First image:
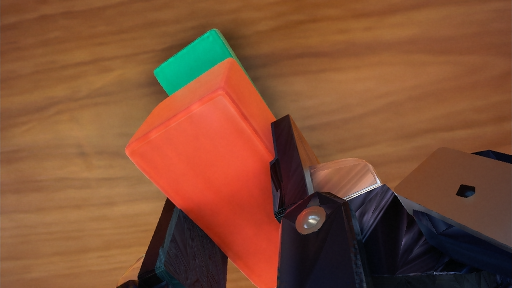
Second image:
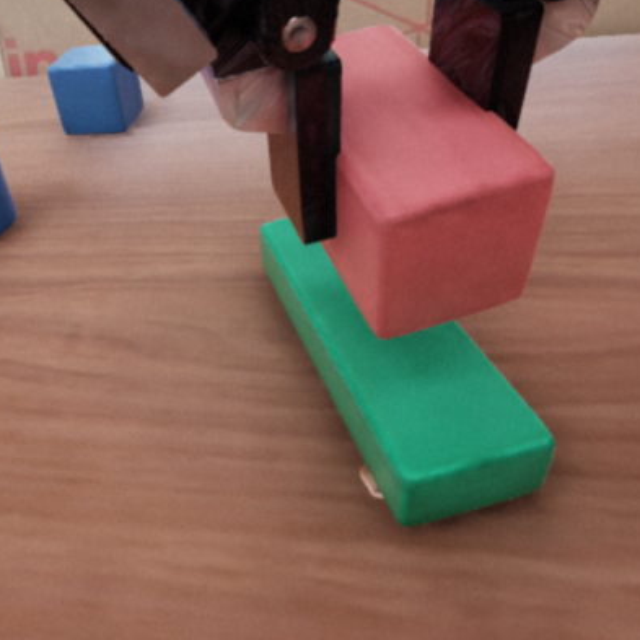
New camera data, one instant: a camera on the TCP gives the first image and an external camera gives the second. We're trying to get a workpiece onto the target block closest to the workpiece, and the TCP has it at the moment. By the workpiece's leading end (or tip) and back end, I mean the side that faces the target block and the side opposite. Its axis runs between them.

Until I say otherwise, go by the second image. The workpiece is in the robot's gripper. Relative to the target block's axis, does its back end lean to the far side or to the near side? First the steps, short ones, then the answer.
Leading end at (382, 224)
20 mm back along its center line: (385, 145)
If it were straight, that would be at (385, 137)
The difference has a component of 6.9 px to the near side
At about 2.21 px/mm, that's 6.9 / 2.21 = 3.1 mm
Its back end leans asin(3.1 / 20) = 9° that way, so its leading end points to the far side
So: Near side
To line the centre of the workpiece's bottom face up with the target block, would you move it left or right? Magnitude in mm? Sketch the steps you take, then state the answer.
Leading end at (382, 224), target block at (373, 305)
Gap along the axis ≈ 17.6 mm
Pushed straight on, it lands at (379, 290)
Its miss has a component of 6.0 px right
Scale that way ≈ 4.53 px/mm
Offset = 6.0 / 4.53 = 1.3 mm
So: Left, 1.3 mm
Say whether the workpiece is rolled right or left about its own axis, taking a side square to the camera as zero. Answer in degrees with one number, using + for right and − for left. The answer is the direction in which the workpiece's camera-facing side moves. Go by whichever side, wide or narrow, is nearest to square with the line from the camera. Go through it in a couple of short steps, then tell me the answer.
Across its leading end, its midline runs from (318, 243) to (444, 206)
Square to the camera, that would run from (314, 223) to (453, 225)
So it's rolled about 26° right
So: 26
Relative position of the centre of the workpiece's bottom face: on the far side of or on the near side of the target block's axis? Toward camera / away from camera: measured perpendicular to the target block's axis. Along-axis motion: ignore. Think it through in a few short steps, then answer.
The second image: leading end at (382, 224), target block at (373, 305)
The first image: leading end at (248, 153), target block at (249, 149)
Let g be the gap along the axis, d the offset away from the second image's camera, and s the offset to the right in the second image
s ≈ 1.3 mm
In the second image it looks 17.2 mm out along the axis: 0.78 g + 0.63 d = 17.2
In the first image it looks 1.1 mm out along the axis: 0.36 g - 0.9 d - 0.24 s = 1.1
Solving: g = 17.6 mm, d = 5.5 mm
So: Far side
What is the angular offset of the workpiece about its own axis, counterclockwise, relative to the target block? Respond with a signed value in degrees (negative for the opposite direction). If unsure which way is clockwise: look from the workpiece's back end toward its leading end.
0
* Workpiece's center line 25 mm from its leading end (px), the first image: (246, 201)
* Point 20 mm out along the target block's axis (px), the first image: (246, 171)
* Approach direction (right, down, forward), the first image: [0.03, -0.34, 0.94]
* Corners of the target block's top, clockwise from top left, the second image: (256, 222), (354, 200), (564, 440), (405, 485)
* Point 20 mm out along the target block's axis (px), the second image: (375, 229)
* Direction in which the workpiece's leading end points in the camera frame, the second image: [0.15, 0.69, 0.71]
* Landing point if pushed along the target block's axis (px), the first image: (250, 136)
